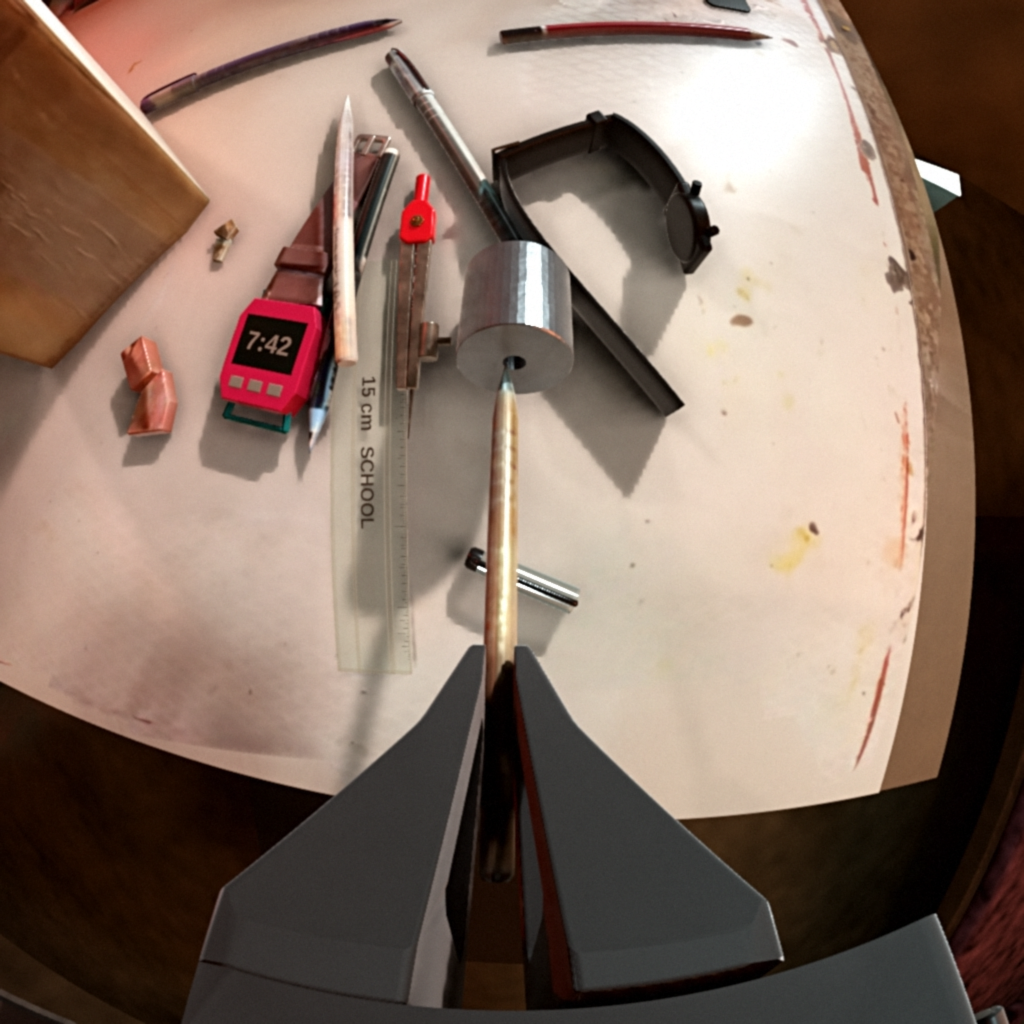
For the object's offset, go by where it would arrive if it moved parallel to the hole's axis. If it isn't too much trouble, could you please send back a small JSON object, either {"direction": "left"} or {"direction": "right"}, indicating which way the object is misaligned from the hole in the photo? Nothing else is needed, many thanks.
{"direction": "left"}

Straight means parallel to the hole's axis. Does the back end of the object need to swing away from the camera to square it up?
Yes
